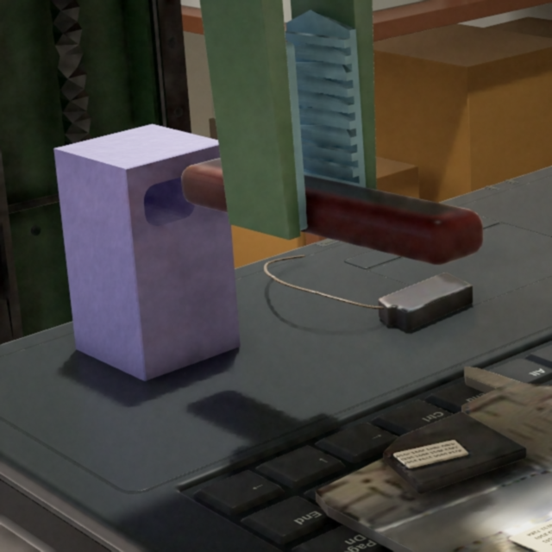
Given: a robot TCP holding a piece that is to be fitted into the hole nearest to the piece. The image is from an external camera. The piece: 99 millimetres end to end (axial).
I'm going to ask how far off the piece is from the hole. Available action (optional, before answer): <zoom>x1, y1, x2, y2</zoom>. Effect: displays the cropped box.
<zoom>50, 50, 300, 300</zoom>
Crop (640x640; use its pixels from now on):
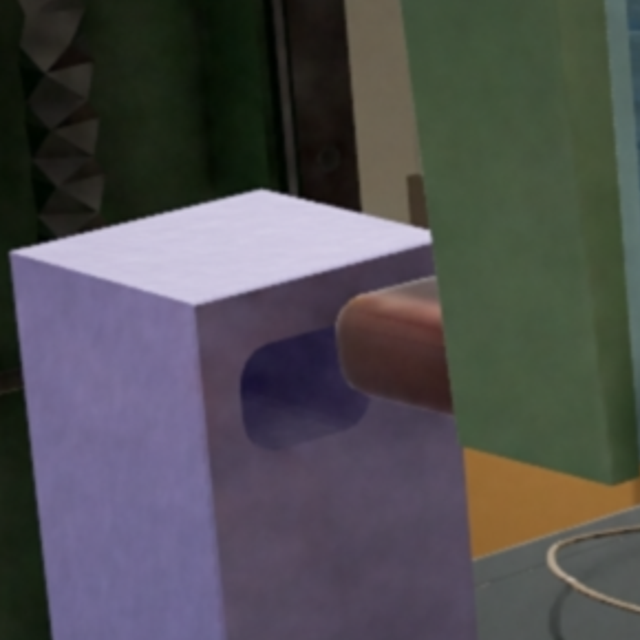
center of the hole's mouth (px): (306, 387)
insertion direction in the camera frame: [-0.64, -0.21, 0.74]
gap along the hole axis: 10.5 mm
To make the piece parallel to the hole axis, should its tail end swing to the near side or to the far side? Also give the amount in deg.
1 degree to the far side
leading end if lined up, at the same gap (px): (365, 405)
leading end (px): (383, 331)
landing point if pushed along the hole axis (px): (324, 314)
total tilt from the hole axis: 2 degrees
